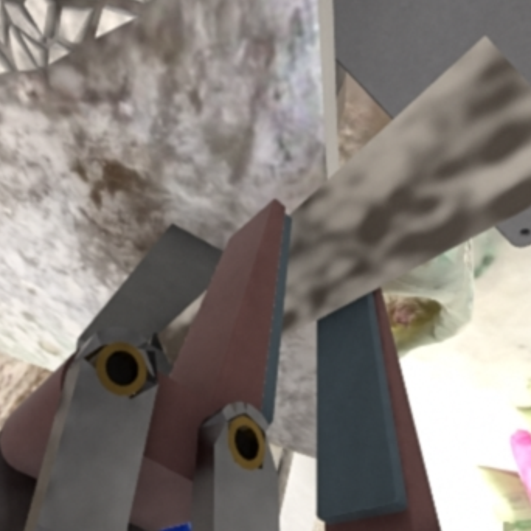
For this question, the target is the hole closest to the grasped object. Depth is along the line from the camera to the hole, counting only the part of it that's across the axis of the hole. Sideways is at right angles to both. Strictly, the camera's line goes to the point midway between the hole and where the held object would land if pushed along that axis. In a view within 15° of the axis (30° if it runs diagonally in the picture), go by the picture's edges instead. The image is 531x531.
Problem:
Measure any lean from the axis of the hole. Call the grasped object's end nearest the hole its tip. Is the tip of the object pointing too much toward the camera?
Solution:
Yes
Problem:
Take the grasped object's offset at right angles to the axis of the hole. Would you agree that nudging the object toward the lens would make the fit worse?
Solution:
Yes
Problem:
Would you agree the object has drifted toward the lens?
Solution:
Yes
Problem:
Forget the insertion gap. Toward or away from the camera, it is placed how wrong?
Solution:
Too much toward the camera
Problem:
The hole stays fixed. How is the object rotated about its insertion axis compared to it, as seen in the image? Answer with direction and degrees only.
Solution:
clockwise 14 degrees
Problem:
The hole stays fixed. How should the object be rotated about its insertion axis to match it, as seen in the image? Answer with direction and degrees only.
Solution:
counterclockwise 14 degrees
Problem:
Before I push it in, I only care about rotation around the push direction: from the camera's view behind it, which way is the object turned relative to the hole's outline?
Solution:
Clockwise
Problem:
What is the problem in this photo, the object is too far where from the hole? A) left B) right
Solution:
A
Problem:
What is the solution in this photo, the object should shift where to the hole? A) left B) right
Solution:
B
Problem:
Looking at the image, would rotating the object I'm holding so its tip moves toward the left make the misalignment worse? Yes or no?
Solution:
Yes
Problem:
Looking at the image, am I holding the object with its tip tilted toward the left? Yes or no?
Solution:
Yes
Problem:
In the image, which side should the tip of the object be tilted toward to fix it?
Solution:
Right
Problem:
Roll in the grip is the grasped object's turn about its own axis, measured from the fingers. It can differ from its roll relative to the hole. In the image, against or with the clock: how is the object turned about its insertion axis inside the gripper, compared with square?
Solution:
with the clock
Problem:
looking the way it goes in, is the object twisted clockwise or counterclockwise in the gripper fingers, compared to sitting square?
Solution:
clockwise
